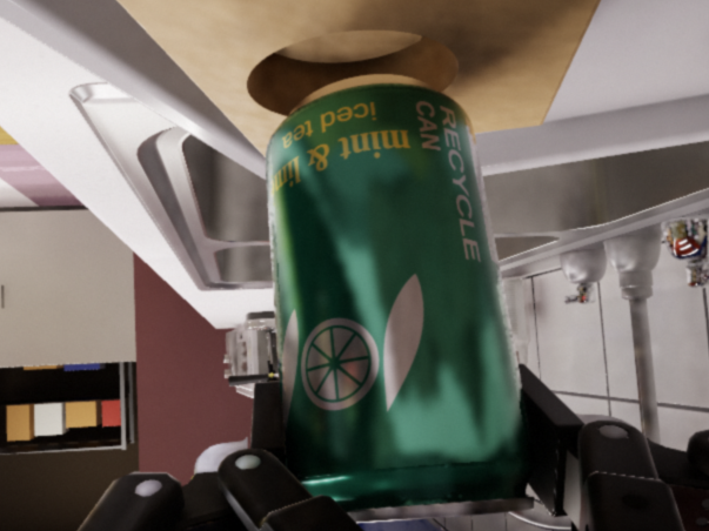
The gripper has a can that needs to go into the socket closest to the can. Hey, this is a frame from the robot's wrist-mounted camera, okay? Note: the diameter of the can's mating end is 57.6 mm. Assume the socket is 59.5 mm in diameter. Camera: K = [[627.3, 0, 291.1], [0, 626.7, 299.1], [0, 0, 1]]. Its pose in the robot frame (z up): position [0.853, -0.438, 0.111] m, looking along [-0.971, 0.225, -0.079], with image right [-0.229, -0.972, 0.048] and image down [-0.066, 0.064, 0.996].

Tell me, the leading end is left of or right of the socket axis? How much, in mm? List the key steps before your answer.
Leading end at (364, 126), socket at (350, 83)
Gap along the axis ≈ 13.0 mm
Pushed straight in, it lands at (361, 82)
Its miss has a component of 10.7 px right
Scale that way ≈ 3.53 px/mm
Offset = 10.7 / 3.53 = 3.0 mm
So: right, 3.0 mm
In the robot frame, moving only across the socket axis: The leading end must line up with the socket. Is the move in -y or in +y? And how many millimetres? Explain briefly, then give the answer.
Move right ≈ -3.0 mm, along [-0.10, -0.99, 0.00]
Move away from the camera ≈ -0.1 mm, along [-0.99, 0.10, 0.00]
y: -3.0 × -0.99 + -0.1 × 0.1 = 3.0 mm
So: +y, 3.0 mm
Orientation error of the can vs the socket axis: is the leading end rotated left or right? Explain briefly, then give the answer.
Leading end at (364, 126)
50 mm back along its center line: (385, 292)
If it were straight, that would be at (374, 301)
The difference has a component of 10.5 px right
At about 3.76 px/mm, that's 10.5 / 3.76 = 2.8 mm
Its tail end leans asin(2.8 / 50) = 3° that way, so its leading end points left
So: left
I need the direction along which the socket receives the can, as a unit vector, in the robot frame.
[0.00, 0.00, -1.00]
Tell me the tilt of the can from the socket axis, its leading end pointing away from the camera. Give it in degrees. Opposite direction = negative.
14
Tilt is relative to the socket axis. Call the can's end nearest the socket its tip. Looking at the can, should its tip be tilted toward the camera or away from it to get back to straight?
toward
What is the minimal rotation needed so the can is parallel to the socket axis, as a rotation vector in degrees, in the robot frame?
[-5, -13, 0]
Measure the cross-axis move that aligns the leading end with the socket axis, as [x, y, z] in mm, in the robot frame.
[0.4, 3.0, 0.0]
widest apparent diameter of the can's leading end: 169 px
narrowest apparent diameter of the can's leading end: 95 px
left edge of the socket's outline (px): (248, 93)
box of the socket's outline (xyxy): [246, 30, 458, 120]
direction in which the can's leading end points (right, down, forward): [-0.07, -0.95, 0.32]
